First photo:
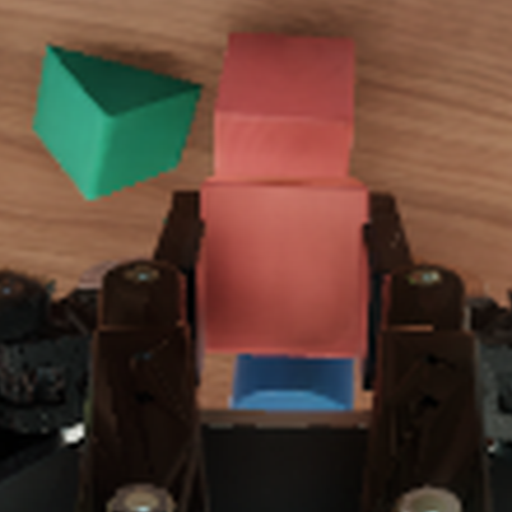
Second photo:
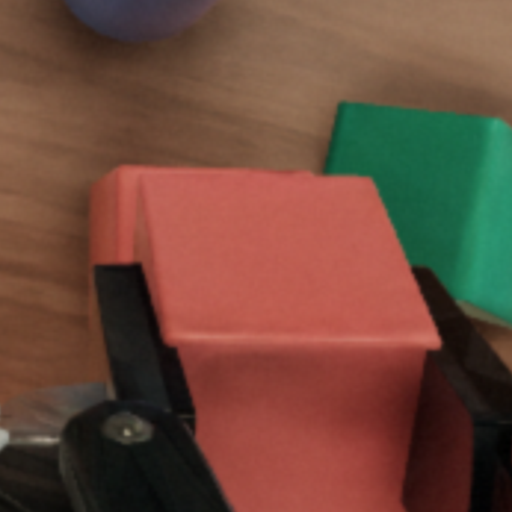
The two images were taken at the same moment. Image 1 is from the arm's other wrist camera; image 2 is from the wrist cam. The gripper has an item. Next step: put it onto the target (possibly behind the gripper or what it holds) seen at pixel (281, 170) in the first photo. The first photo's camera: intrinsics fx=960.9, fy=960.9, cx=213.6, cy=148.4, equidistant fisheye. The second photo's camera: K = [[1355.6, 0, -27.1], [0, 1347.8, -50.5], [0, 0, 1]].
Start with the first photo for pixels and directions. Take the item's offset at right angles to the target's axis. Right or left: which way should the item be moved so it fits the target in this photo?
left

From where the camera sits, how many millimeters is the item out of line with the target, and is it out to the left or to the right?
1.9 mm, to the right

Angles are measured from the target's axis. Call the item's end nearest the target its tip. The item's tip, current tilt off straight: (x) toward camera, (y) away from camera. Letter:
y
